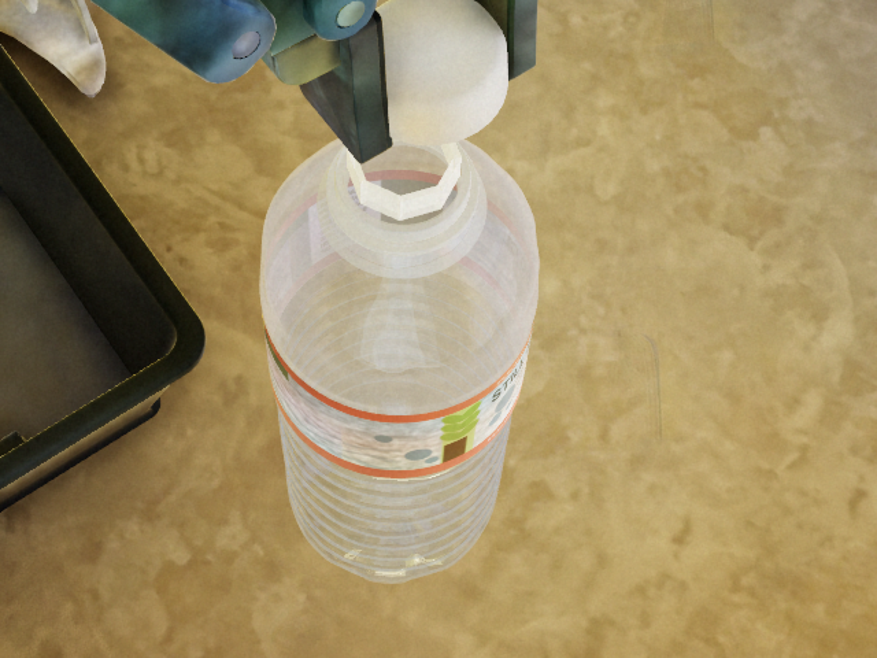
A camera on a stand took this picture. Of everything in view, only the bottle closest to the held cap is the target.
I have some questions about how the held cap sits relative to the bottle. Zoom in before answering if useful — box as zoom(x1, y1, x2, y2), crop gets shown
zoom(130, 0, 540, 410)
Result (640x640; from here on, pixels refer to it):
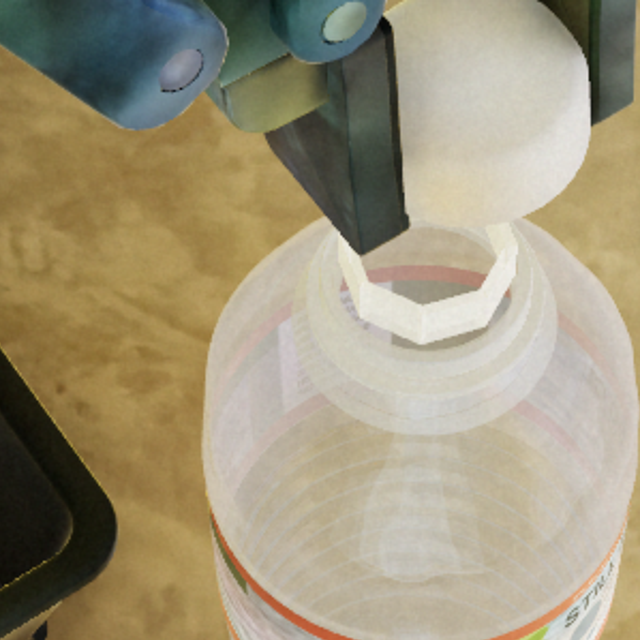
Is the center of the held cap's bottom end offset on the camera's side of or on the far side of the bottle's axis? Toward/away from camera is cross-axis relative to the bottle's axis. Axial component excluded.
camera's side
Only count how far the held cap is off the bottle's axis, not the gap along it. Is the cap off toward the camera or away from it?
toward
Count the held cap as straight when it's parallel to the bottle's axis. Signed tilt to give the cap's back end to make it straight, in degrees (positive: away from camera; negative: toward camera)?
-2°
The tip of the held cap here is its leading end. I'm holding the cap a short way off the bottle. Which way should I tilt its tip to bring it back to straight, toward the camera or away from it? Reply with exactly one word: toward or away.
away
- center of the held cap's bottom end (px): x=470, y=129
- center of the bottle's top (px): x=428, y=238
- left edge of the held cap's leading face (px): x=350, y=129
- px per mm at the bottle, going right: 7.8
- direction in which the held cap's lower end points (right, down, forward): [0.03, 0.48, 0.88]
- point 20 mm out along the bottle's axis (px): x=431, y=150
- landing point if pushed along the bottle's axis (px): x=462, y=269
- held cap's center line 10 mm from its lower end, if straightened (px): x=472, y=79
